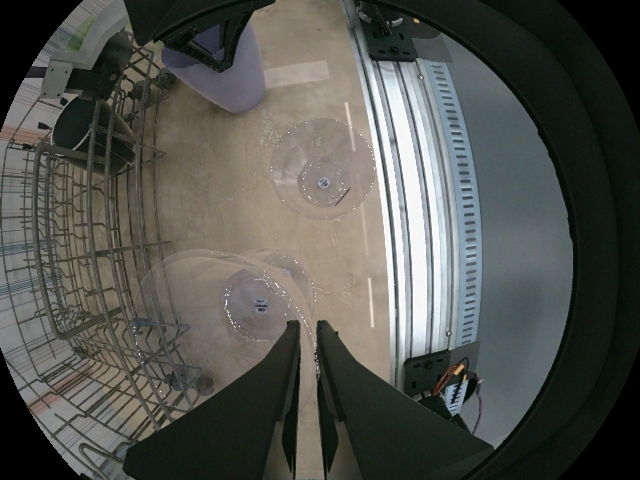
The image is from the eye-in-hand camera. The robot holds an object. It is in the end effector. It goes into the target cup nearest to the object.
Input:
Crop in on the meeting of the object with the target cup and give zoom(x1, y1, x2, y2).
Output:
zoom(140, 180, 370, 410)
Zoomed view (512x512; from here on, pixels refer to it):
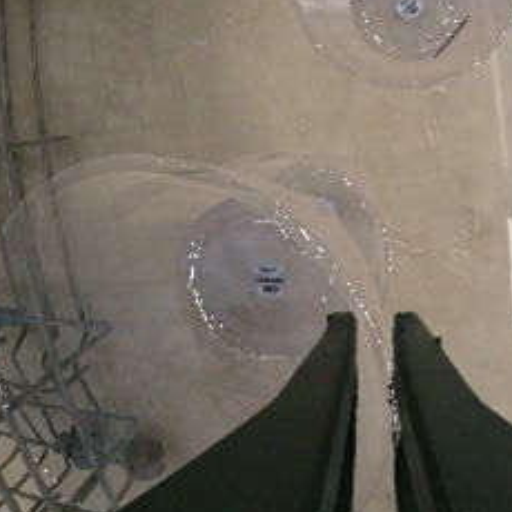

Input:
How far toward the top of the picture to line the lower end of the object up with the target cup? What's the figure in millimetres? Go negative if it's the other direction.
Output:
-2.2

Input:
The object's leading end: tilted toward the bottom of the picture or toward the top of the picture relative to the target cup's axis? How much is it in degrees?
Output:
down, 7°

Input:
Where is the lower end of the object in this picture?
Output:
(271, 277)

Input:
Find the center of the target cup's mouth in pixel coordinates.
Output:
(280, 263)

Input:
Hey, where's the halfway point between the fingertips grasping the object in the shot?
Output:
(374, 338)

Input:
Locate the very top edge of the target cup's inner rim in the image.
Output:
(275, 158)

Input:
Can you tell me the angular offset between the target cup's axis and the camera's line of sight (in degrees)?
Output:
25°

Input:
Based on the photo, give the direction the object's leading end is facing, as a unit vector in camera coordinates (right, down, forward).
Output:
[-0.01, 0.03, 1.00]

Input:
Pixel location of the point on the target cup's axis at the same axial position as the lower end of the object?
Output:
(264, 283)

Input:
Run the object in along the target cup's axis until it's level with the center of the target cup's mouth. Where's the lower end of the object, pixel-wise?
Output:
(287, 257)

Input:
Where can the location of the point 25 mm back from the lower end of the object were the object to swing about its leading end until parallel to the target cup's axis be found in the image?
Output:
(248, 308)
